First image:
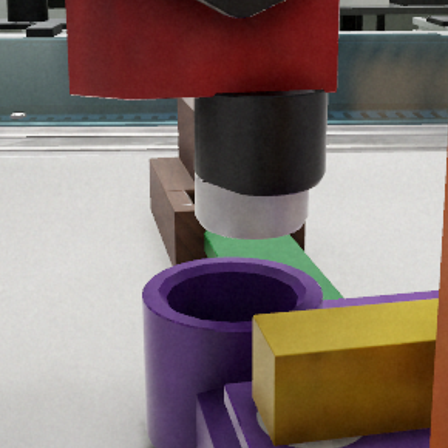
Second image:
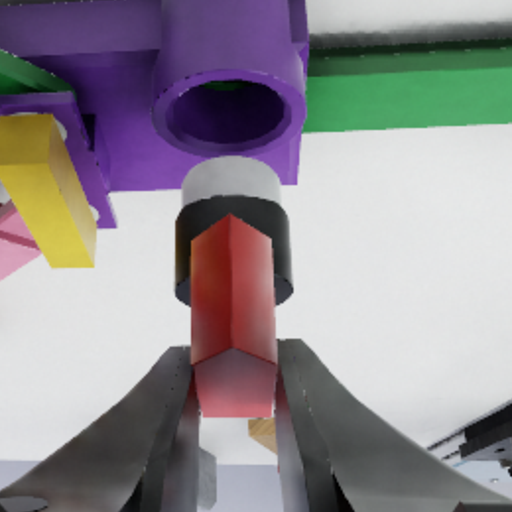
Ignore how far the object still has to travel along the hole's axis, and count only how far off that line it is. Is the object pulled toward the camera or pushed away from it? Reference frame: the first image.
pushed
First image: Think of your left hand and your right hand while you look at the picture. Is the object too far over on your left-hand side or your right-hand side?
It's too far over on the right-hand side.
